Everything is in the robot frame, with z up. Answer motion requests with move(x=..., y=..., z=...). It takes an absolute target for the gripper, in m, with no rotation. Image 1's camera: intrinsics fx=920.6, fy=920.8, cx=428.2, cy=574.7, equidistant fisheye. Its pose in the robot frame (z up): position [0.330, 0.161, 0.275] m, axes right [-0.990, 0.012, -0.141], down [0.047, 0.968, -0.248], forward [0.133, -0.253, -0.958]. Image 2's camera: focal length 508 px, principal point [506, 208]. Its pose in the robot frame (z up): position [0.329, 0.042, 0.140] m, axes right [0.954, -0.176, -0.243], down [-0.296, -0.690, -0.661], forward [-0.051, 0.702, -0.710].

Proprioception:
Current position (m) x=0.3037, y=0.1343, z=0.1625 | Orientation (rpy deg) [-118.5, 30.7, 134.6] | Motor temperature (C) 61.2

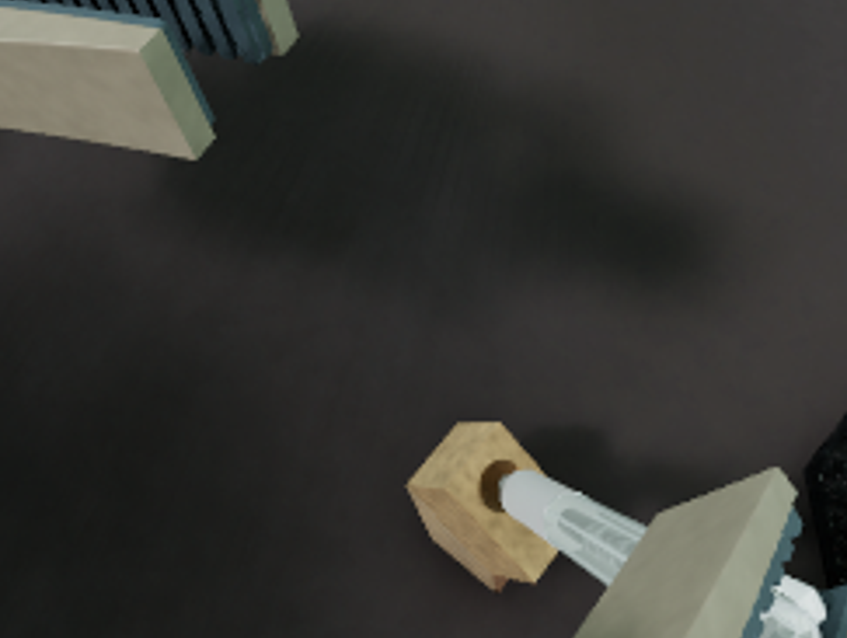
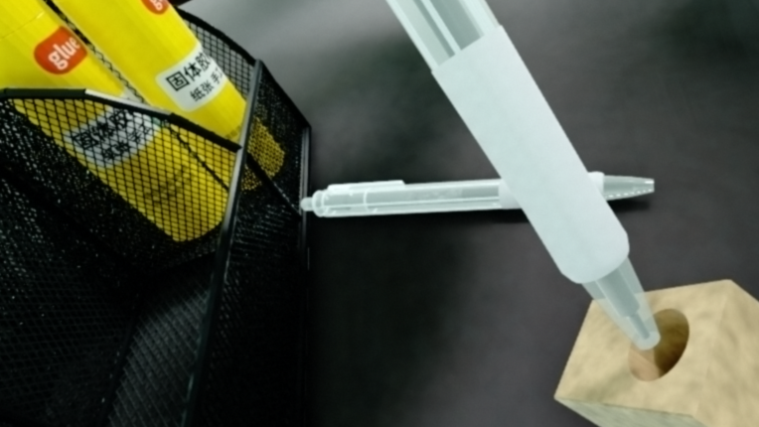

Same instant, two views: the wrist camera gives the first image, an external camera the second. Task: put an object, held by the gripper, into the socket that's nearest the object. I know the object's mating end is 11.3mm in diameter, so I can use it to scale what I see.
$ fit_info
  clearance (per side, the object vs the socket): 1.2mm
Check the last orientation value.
[-118.5, 30.7, 134.6]
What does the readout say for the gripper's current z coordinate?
0.1625
